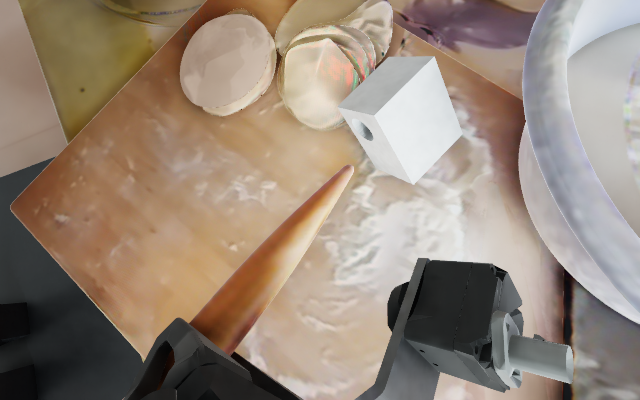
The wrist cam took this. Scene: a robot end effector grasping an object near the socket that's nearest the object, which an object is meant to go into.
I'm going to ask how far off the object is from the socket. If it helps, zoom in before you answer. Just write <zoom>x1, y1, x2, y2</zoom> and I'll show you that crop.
<zoom>290, 70, 470, 250</zoom>
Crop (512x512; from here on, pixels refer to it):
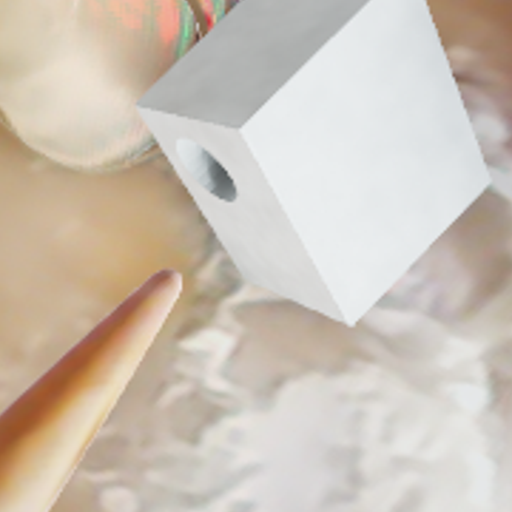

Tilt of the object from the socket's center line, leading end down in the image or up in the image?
up

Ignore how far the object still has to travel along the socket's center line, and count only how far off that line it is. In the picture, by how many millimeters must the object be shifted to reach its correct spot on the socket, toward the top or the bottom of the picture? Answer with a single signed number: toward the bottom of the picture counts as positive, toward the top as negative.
-10.6 mm

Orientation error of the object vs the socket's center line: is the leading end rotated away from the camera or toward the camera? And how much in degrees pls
away, 10°

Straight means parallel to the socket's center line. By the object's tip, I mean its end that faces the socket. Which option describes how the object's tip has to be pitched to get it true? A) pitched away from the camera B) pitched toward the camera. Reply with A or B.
B
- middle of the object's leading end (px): [174, 273]
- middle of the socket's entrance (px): [206, 170]
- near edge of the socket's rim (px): [216, 159]
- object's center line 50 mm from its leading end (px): [25, 455]
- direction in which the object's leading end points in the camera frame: [0.61, -0.74, 0.28]
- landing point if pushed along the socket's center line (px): [238, 209]
